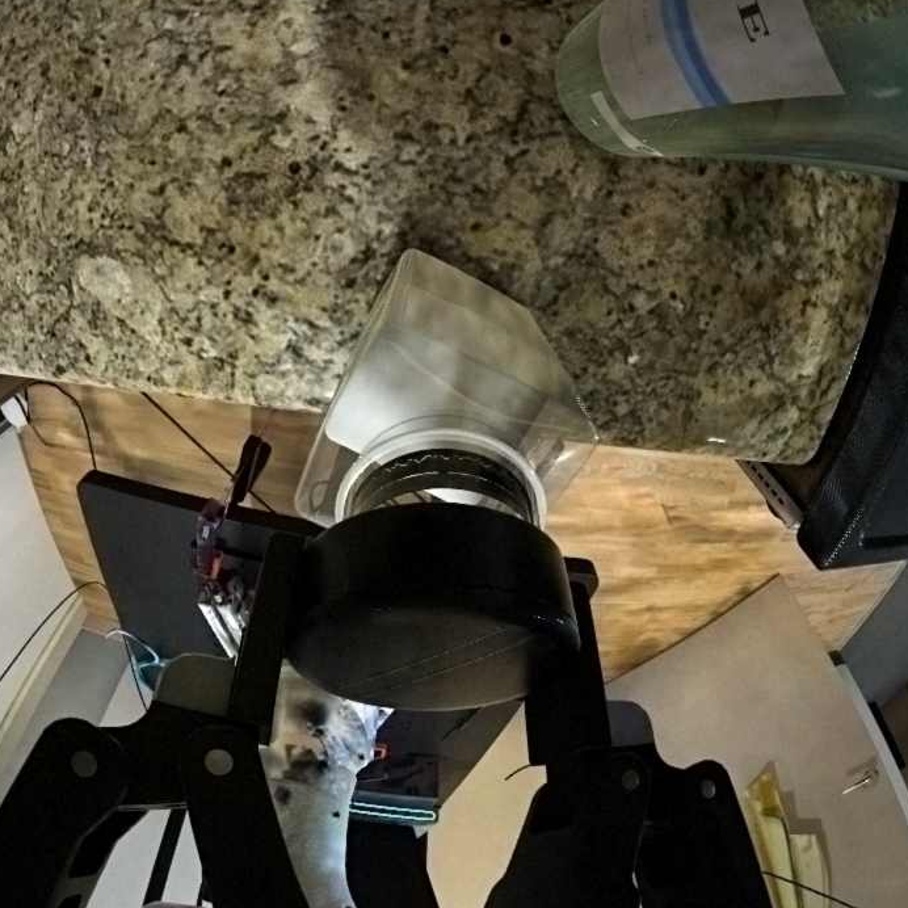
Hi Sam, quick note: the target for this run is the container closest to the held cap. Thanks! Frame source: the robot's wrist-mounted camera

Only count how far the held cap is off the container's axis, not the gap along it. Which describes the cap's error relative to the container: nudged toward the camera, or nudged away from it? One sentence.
It's nudged toward the camera.
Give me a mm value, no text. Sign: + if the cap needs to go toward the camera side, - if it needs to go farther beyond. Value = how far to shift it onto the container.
-7.5
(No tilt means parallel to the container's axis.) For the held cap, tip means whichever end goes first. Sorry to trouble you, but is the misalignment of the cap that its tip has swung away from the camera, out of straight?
No
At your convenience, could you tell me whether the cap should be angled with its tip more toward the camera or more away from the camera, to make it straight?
Away
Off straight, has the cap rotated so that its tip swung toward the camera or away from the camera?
Toward the camera
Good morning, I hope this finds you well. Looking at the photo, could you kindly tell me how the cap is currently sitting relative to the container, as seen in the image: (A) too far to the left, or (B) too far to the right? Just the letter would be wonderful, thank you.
A
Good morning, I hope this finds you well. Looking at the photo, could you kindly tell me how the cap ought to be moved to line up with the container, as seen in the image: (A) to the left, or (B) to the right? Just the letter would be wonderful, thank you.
B
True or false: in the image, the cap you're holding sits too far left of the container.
True
